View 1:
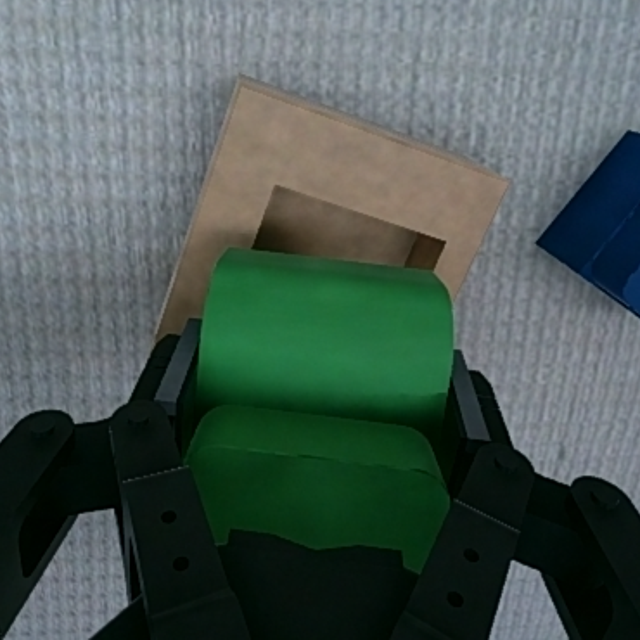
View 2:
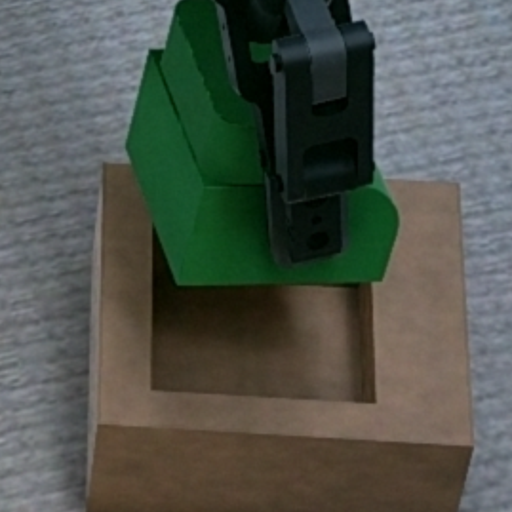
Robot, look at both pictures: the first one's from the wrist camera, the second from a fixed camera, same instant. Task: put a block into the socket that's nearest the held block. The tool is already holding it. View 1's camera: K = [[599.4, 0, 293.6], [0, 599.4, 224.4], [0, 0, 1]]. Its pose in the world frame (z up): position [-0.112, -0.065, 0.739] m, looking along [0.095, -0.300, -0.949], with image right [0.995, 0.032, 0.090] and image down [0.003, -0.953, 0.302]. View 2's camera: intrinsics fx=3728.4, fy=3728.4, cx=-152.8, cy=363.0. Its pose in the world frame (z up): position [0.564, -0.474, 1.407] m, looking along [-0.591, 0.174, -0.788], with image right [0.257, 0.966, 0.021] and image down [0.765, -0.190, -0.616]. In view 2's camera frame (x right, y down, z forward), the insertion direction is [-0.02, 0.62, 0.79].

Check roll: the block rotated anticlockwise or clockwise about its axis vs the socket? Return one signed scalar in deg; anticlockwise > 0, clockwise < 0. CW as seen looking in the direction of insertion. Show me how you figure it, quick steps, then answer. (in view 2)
Across its leading end, its midline runs from [150, 214] to [352, 211]
Matched to the socket, that would run from [146, 197] to [356, 227]
So it's rolled about 13° anticlockwise
=> 13
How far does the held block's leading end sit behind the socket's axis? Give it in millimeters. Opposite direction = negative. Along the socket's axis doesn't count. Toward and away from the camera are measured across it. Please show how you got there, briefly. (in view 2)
View 2: leading end at [251, 212], socket at [262, 309]
View 1: leading end at [318, 356], socket at [329, 295]
Let g be the gap along the axis, d the offset away from view 2's camera, and s the offset to the right in view 2
s ≈ -7.8 mm
In view 2 it looks 27.5 mm out along the axis: 0.64 g + 0.77 d = 27.5
In view 1 it looks 16.6 mm out along the axis: 0.44 g - 0.66 d - 0.62 s = 16.6
Solving: g = 35.7 mm, d = 6.0 mm
=> 6.0
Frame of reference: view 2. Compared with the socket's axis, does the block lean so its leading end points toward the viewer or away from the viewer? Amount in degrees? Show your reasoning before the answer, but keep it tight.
If it were straight, the block would be seen about 41° from end-on
It's seen about 52° from end-on
Its rear end leans 52 - 41 = 11° away from the viewer, so its leading end points toward the viewer
=> 11° toward
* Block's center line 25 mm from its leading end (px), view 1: [318, 389]
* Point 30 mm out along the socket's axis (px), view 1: [343, 334]
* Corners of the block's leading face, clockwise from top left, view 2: [124, 145], [322, 143], [382, 281], [177, 285]
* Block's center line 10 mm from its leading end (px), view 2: [259, 186]
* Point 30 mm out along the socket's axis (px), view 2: [273, 245]
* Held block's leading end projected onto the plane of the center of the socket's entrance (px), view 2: [239, 290]
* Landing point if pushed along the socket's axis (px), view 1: [305, 306]
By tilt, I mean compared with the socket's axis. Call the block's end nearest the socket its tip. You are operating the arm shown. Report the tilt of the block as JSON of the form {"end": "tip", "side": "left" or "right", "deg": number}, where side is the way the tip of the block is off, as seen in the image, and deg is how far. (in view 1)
{"end": "tip", "side": "right", "deg": 4}
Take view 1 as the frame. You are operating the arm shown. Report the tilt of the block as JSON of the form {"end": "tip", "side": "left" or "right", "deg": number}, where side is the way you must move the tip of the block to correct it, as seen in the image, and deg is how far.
{"end": "tip", "side": "left", "deg": 4}
